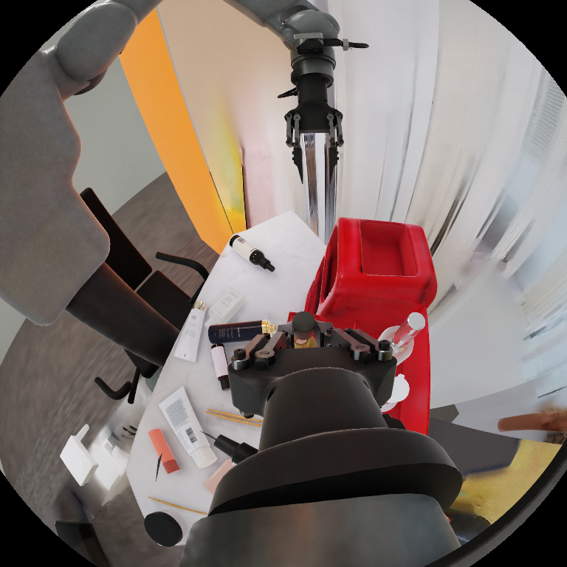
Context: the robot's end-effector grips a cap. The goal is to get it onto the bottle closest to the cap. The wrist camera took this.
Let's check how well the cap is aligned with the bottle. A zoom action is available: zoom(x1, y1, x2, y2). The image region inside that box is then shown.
zoom(260, 290, 360, 390)
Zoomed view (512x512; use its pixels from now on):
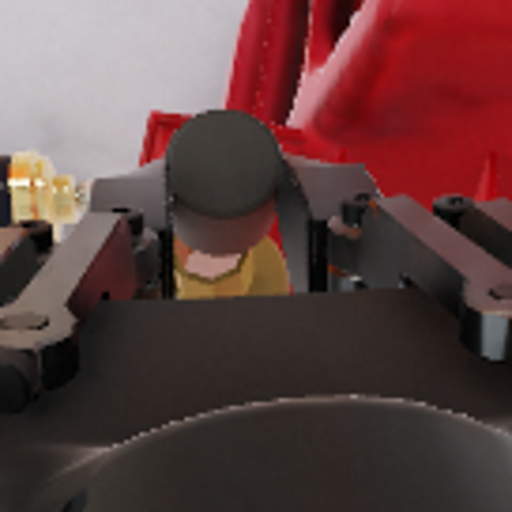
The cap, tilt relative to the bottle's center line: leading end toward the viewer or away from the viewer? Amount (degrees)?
away, 2°
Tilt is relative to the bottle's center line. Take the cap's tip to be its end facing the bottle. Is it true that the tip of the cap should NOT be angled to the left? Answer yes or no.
yes
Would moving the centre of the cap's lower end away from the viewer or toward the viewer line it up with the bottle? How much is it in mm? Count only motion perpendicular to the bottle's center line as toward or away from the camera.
toward, 3.9 mm
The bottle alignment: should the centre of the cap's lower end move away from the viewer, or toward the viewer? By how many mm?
toward, 3.9 mm
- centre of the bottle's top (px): (208, 245)
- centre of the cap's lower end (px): (220, 206)
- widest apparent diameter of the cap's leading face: 111 px
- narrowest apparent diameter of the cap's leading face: 103 px
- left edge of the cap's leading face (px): (165, 213)
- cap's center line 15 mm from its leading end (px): (222, 177)
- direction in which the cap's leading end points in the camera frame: [0.05, 0.53, 0.84]
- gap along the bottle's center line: 10.6 mm
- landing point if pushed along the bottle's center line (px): (223, 225)
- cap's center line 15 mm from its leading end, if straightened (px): (217, 176)
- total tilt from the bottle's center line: 4°
